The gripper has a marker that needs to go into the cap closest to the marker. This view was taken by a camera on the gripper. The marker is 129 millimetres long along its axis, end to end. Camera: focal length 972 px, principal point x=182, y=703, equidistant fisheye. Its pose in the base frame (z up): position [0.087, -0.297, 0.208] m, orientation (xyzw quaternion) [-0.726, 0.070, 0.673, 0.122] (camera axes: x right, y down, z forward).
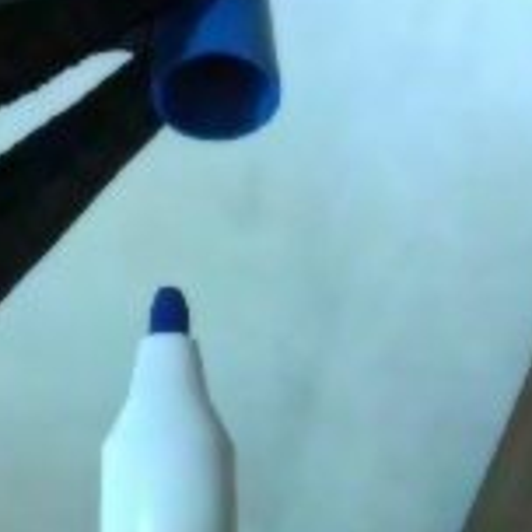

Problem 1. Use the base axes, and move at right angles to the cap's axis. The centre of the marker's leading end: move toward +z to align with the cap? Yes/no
No
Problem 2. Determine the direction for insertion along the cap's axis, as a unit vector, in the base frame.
[0.00, 1.00, 0.06]
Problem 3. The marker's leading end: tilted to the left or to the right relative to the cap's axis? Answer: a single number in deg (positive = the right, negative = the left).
0
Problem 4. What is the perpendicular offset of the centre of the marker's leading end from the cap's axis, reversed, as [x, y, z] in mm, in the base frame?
[0.8, 0.3, -5.3]
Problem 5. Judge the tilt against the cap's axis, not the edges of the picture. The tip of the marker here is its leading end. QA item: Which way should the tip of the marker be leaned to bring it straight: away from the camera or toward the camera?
The tip should be leaned 14° away from the camera.
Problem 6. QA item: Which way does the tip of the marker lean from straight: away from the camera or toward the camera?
The tip leans 14° toward the camera.
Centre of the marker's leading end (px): x=169, y=285
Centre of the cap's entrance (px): x=216, y=96
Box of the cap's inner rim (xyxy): [159, 53, 273, 136]
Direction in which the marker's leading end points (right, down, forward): [0.00, -1.00, 0.02]
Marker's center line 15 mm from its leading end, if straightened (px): x=168, y=408
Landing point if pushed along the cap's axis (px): x=171, y=98
